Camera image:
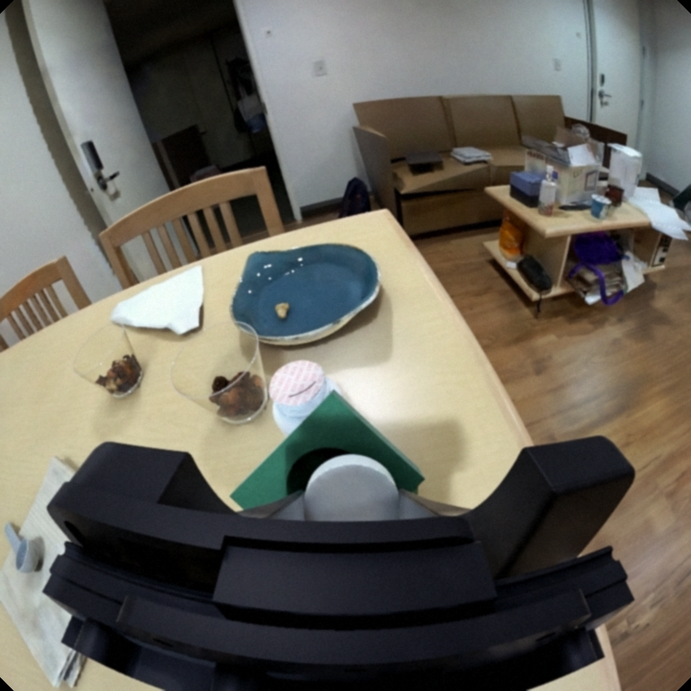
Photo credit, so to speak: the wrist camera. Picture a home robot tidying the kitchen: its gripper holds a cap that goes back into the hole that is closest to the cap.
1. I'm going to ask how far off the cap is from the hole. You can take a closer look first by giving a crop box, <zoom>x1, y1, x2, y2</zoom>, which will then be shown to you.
<zoom>250, 350, 480, 580</zoom>
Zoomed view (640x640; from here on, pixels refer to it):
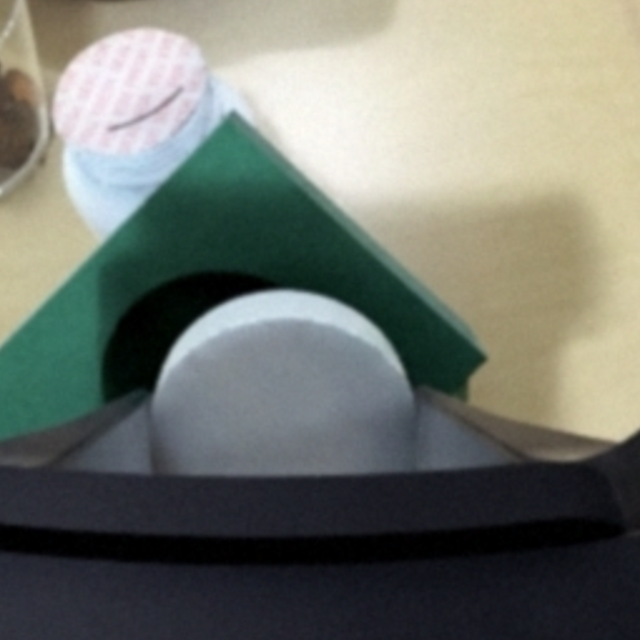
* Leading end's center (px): [282, 408]
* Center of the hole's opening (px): [222, 386]
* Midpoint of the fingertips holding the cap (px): [277, 409]
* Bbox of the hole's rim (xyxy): [101, 271, 345, 490]
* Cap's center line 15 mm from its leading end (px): [283, 440]
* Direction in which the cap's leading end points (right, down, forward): [0.00, 0.09, 1.00]
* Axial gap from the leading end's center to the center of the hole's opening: 11 mm
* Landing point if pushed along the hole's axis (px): [282, 384]
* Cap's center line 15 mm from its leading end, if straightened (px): [281, 444]
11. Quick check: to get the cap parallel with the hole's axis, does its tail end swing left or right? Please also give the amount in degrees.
Left, 1°
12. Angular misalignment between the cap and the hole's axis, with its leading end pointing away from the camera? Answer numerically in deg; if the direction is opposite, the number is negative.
3
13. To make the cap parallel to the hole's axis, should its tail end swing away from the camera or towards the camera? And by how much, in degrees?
Away, 3°
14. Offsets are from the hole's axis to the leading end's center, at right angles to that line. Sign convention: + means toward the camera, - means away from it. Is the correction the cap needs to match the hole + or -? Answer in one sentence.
The correction is -.
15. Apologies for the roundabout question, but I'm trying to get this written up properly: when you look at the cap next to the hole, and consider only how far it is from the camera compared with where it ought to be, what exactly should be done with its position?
Move it farther from the camera
